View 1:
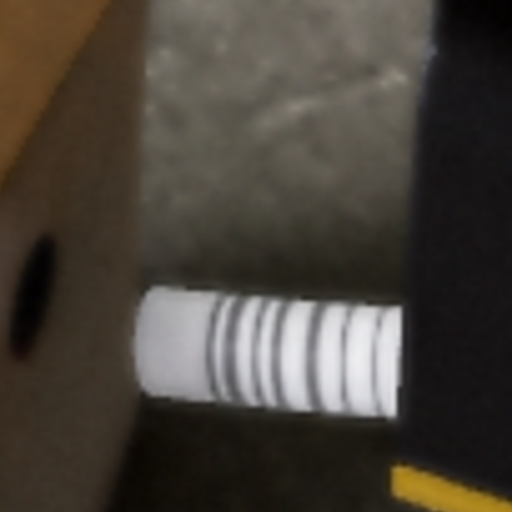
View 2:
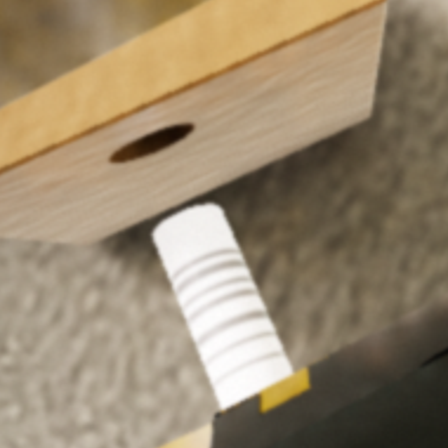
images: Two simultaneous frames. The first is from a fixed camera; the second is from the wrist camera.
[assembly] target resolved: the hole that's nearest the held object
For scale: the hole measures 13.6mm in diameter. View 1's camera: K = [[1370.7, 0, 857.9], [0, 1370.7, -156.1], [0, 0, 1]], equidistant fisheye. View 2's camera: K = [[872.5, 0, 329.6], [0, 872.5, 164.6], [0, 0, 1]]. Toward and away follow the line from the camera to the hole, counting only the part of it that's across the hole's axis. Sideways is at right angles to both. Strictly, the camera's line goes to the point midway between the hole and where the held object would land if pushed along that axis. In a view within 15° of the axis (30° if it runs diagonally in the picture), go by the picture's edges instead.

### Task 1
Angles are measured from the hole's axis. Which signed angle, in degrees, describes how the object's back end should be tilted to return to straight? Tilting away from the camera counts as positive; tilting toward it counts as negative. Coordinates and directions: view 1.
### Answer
+10°
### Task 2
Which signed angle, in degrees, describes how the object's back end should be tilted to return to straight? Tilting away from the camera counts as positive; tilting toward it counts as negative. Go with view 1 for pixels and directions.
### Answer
+10°
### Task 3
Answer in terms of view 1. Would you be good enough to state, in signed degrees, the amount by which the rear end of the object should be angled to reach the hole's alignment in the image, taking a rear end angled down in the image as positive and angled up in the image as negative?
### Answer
+10°
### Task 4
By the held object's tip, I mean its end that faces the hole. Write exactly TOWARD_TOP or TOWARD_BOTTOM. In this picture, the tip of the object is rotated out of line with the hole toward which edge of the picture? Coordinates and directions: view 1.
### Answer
TOWARD_BOTTOM
